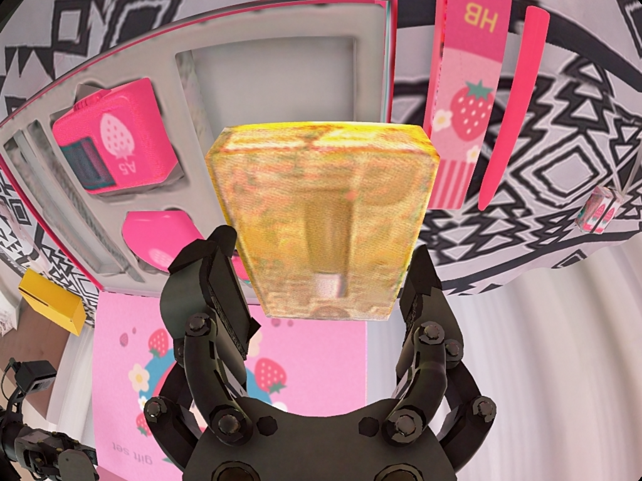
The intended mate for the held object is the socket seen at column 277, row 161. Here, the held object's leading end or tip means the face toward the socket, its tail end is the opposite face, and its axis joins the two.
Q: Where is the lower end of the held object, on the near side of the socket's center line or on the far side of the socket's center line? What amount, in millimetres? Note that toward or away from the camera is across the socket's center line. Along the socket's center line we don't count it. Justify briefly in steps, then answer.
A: Leading end at (325, 231), socket at (277, 161)
Gap along the axis ≈ 24.6 mm
Pushed straight in, it lands at (326, 200)
Its miss has a component of 32.7 px to the far side
Scale that way ≈ 1.44 px/mm
Offset = 32.7 / 1.44 = 22.7 mm
Final answer: Far side, 22.7 mm
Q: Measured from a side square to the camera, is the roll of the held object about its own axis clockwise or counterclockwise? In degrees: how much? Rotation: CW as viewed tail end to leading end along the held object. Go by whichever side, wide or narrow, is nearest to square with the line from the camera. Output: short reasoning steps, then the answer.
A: Across its leading end, its midline runs from (252, 232) to (400, 230)
Square to the camera, that would run from (251, 231) to (400, 231)
So it's rolled about 1° counterclockwise
Final answer: Counterclockwise, 1°
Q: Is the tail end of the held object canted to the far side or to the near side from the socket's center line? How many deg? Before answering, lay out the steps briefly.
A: If it were straight, the held object would be seen about 47° from end-on
It's seen about 46° from end-on
Its tail end leans 47 - 46 = 1° to the near side, so its leading end points to the far side
Final answer: Near side, 1°
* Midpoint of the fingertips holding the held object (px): (325, 254)
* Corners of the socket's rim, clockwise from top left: (173, 54), (361, 30), (352, 242), (235, 242)
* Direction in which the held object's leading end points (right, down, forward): [0.01, -0.74, 0.67]
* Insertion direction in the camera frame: [0.03, -0.75, 0.66]
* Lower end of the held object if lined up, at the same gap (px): (269, 190)
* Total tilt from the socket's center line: 1°
